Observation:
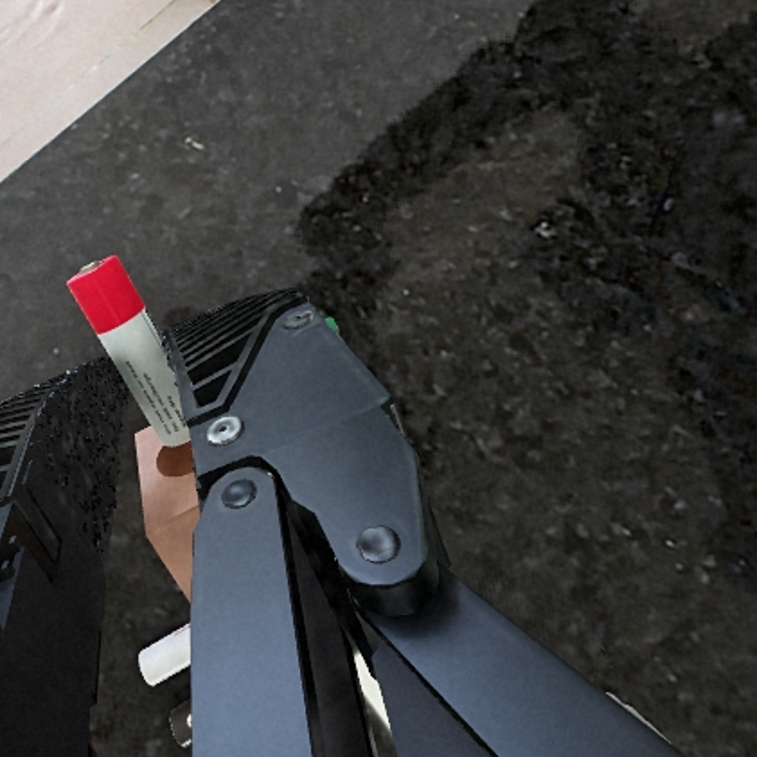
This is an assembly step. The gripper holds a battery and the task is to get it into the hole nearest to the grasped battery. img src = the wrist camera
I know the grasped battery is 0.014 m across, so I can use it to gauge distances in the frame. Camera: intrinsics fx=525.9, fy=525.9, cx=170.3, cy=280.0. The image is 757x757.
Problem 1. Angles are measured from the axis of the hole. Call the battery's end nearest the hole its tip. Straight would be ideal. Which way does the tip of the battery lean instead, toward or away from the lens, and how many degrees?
Toward the lens, 6°
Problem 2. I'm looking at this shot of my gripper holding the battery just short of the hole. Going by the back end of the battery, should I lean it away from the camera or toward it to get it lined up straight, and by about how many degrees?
Toward the camera, 6°
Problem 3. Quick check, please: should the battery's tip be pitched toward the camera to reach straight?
No
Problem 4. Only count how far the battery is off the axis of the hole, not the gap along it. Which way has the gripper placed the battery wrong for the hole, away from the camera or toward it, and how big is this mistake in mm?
Away from the camera, 1.7 mm.
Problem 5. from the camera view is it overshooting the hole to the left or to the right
to the right
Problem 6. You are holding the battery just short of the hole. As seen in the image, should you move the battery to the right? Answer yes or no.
No
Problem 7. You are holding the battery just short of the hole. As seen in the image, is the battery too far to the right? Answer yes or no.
Yes
